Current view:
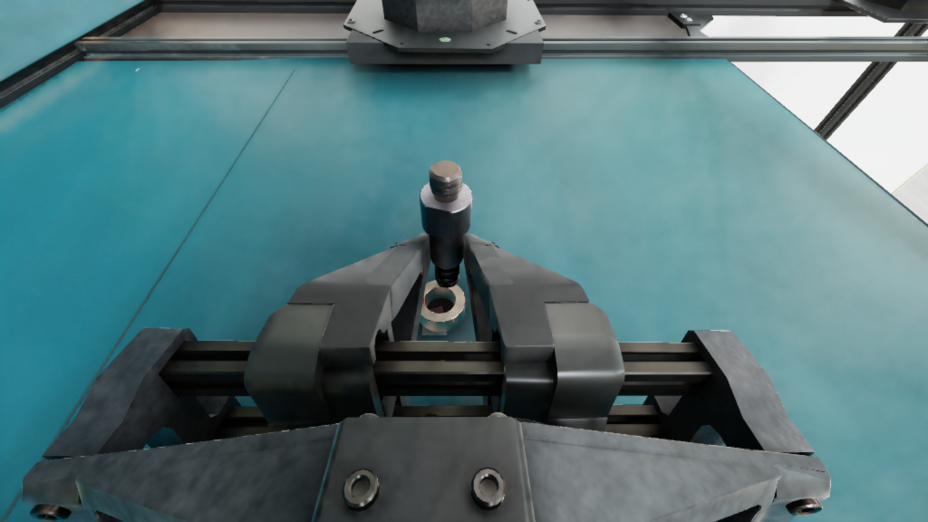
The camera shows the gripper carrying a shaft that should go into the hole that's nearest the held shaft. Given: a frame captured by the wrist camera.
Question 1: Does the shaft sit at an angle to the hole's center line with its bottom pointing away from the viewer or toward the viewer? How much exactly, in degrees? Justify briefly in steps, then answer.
Bottom at (447, 279)
50 mm back along its center line: (446, 204)
If it were straight, that would be at (444, 203)
The difference has a component of 1.2 px toward the viewer
At about 1.73 px/mm, that's 1.2 / 1.73 = 0.7 mm
Its rear end leans asin(0.7 / 50) = 1° that way, so its bottom points away from the viewer
Final answer: away, 1°
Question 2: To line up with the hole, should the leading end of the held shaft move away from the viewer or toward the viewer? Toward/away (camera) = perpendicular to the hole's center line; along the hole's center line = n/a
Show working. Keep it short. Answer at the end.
Bottom at (447, 279), hole at (440, 299)
Gap along the axis ≈ 5.5 mm
Pushed straight in, it lands at (447, 286)
Its miss has a component of 13.0 px away from the viewer
Scale that way ≈ 1.65 px/mm
Offset = 13.0 / 1.65 = 7.9 mm
Final answer: toward
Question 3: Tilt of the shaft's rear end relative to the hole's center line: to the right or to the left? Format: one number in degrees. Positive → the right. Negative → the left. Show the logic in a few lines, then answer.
Bottom at (447, 279)
50 mm back along its center line: (446, 204)
If it were straight, that would be at (444, 203)
The difference has a component of 2.0 px to the right
At about 2.59 px/mm, that's 2.0 / 2.59 = 0.8 mm
Its rear end leans asin(0.8 / 50) = 1° that way, so its bottom points to the left
Final answer: 1
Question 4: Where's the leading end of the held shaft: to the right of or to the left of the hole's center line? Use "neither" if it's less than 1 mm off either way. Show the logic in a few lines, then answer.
Bottom at (447, 279), hole at (440, 299)
Gap along the axis ≈ 5.5 mm
Pushed straight in, it lands at (447, 286)
Its miss has a component of 8.5 px to the right
Scale that way ≈ 1.99 px/mm
Offset = 8.5 / 1.99 = 4.3 mm
Final answer: right
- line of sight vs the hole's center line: 33°
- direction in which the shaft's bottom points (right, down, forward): [-0.03, 0.62, 0.78]
